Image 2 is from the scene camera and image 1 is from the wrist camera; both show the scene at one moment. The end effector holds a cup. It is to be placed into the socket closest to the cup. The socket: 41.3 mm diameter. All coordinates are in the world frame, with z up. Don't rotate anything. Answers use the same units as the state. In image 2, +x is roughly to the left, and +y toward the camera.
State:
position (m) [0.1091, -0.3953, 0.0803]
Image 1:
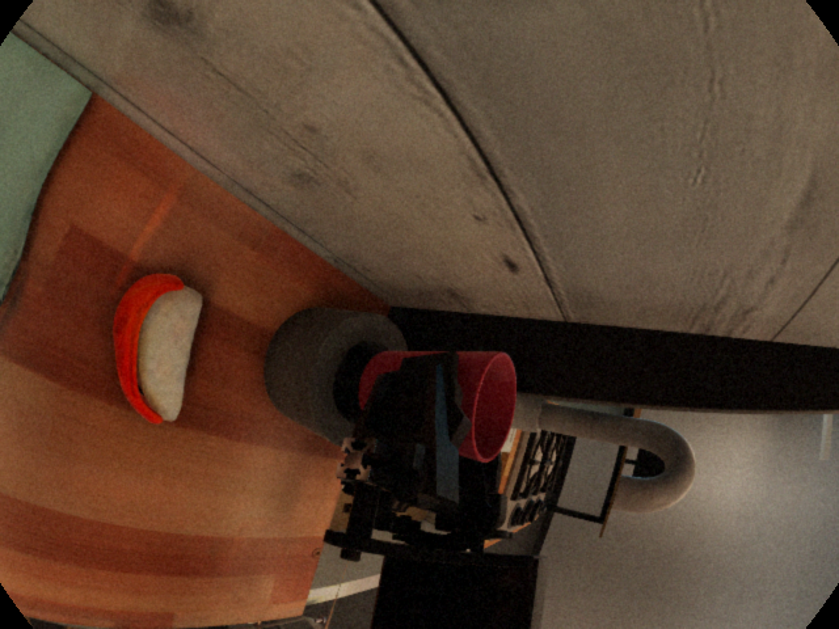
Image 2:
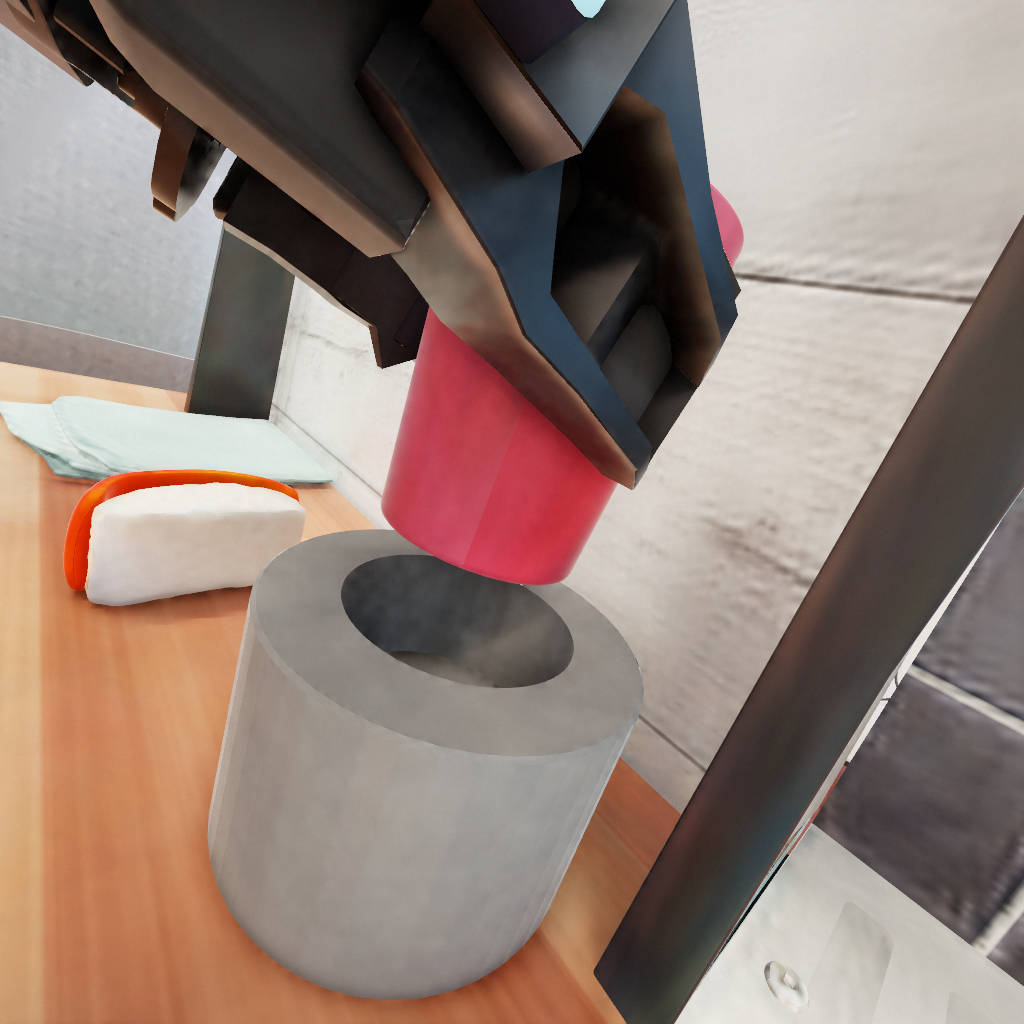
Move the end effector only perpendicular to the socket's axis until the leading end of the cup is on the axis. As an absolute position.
[0.1077, -0.3941, 0.0803]
